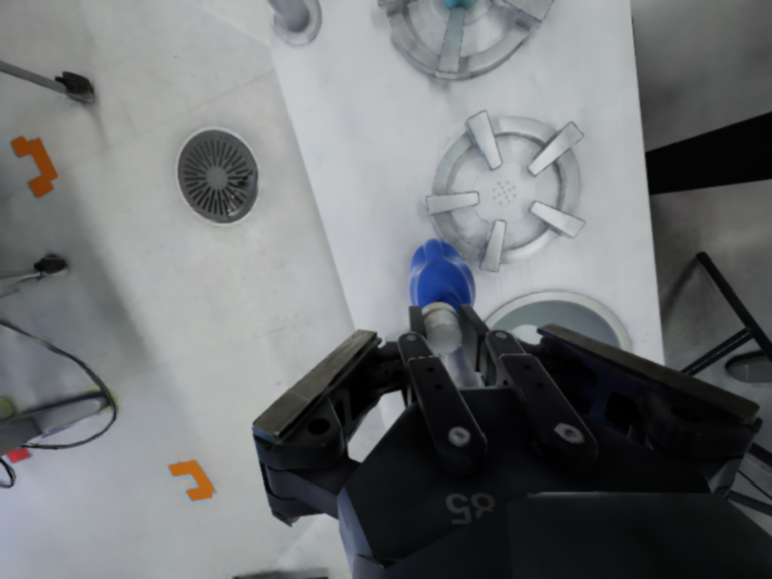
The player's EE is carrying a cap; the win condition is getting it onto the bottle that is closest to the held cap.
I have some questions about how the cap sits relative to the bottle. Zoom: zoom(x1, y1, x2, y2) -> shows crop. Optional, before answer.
zoom(370, 250, 480, 360)
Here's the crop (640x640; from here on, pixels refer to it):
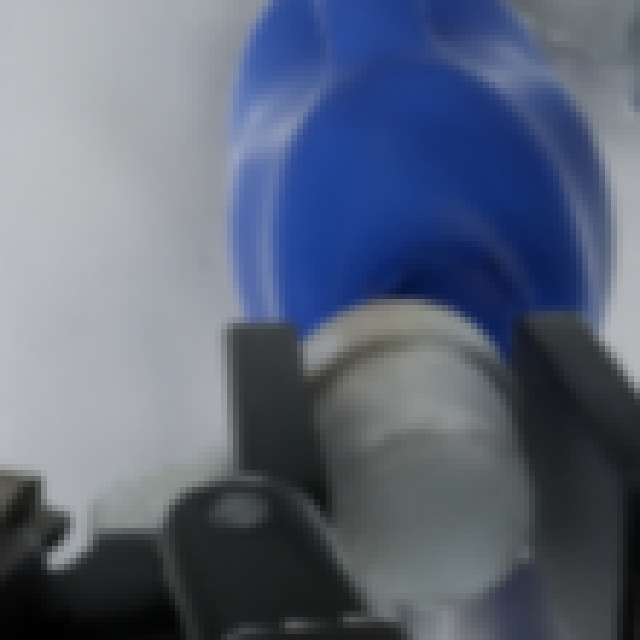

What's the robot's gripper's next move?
Tilt the cap's rear end 4 degrees left and 7 degrees towards the camera, pivoting on its leading end. Move the cap 7.4 mm right and 0.7 mm towards the camera. Then slide it straight on.

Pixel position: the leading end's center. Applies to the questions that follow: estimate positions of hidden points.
(392, 409)

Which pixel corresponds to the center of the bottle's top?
(445, 334)

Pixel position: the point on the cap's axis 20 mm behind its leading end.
(424, 500)

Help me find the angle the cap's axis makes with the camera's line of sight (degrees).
26 degrees

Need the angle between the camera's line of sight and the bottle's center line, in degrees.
17 degrees

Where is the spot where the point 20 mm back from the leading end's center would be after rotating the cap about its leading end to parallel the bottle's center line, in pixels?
(403, 479)

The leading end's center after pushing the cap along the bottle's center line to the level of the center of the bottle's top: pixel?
(383, 354)

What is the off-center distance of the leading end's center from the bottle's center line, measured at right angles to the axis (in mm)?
7.4 mm
